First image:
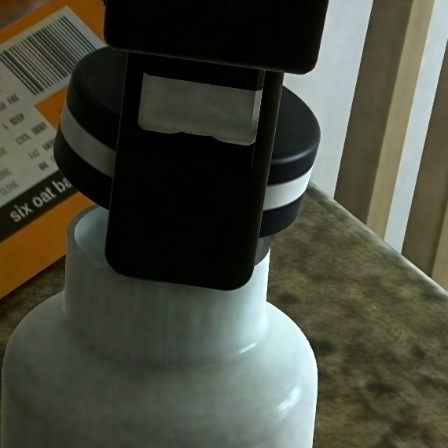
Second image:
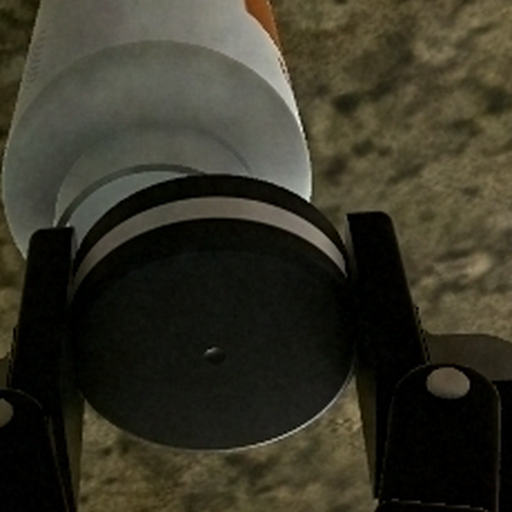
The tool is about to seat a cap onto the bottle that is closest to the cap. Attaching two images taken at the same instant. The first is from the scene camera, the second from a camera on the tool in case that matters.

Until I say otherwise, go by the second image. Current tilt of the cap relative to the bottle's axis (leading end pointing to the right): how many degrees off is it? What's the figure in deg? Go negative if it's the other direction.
1
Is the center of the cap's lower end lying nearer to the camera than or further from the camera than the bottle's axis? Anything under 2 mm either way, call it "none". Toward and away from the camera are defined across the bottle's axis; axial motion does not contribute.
none
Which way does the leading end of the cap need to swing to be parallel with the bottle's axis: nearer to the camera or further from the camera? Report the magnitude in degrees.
Further, 11°
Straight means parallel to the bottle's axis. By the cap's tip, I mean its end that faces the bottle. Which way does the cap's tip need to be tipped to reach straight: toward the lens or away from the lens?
Away from the lens, by 11°.
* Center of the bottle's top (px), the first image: (169, 236)
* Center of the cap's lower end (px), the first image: (177, 178)
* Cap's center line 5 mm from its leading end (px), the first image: (185, 150)
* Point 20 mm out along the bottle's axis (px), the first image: (175, 117)
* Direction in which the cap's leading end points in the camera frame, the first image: [-0.28, 0.86, 0.43]
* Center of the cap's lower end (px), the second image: (211, 283)
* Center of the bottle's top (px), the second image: (158, 260)
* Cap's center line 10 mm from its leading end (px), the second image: (213, 332)
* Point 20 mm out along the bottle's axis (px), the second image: (159, 336)
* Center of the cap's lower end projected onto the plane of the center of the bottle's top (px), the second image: (209, 260)
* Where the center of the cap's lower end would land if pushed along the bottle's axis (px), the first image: (175, 216)
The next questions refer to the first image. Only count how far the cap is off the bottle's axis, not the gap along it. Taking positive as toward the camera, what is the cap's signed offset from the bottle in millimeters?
-7.4 mm
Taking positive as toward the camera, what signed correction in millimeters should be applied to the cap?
+7.4 mm
